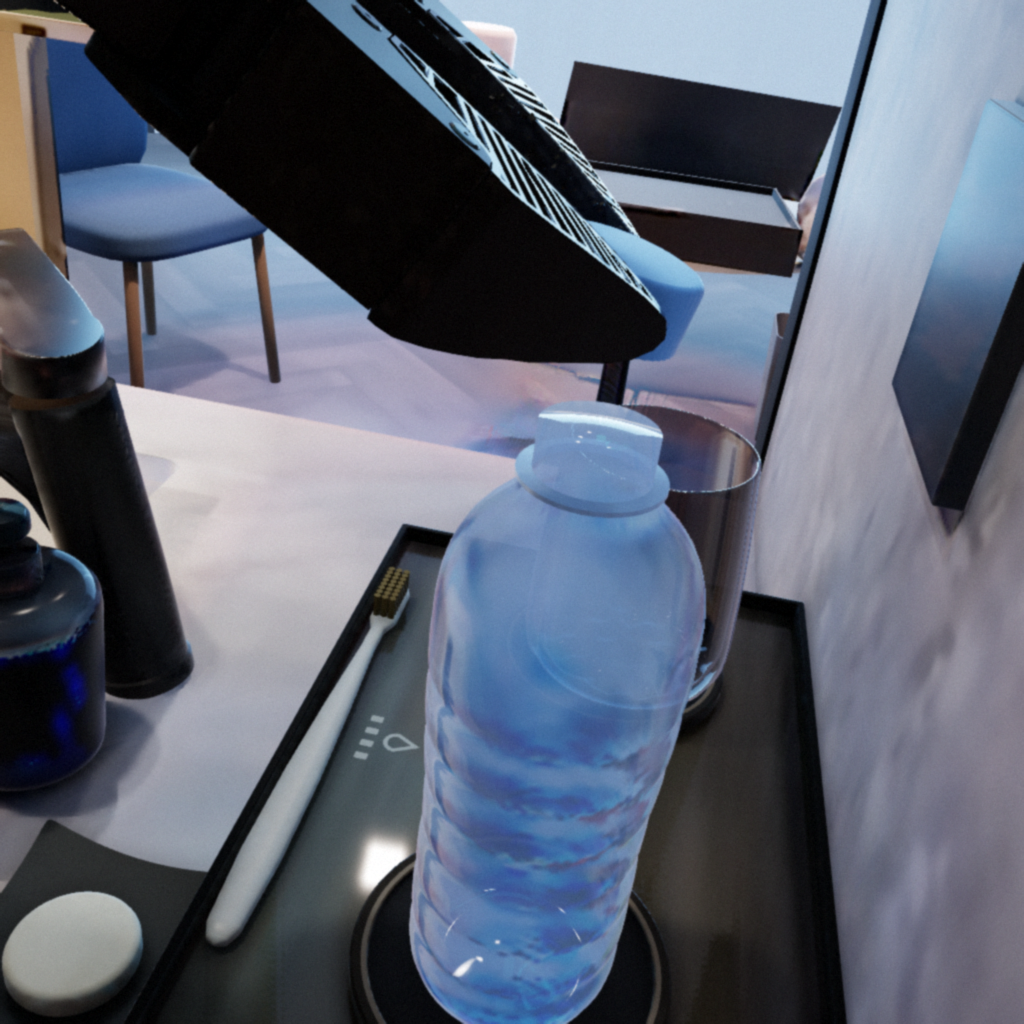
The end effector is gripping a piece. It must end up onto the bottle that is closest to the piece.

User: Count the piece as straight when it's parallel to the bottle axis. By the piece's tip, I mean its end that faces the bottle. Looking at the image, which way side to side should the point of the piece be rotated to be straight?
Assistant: Right
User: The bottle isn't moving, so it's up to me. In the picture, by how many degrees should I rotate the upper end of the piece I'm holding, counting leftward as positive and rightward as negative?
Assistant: 14°
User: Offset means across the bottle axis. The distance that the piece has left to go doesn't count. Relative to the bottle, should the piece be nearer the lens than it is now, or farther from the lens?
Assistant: Farther
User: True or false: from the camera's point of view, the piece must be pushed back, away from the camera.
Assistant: True
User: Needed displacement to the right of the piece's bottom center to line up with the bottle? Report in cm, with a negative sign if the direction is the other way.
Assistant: 0.33
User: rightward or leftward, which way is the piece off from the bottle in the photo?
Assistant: leftward
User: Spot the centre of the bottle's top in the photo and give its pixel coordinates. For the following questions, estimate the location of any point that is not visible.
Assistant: (600, 427)
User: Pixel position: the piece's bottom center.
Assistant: (601, 320)
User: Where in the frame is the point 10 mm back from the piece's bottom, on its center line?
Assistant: (622, 272)
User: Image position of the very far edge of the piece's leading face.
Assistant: (605, 297)
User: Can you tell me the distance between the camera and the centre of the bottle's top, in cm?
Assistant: 21.1 cm
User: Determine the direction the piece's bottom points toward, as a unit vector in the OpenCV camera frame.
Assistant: [-0.35, 0.81, 0.48]
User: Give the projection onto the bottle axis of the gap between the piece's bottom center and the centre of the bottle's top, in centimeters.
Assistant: 2.26
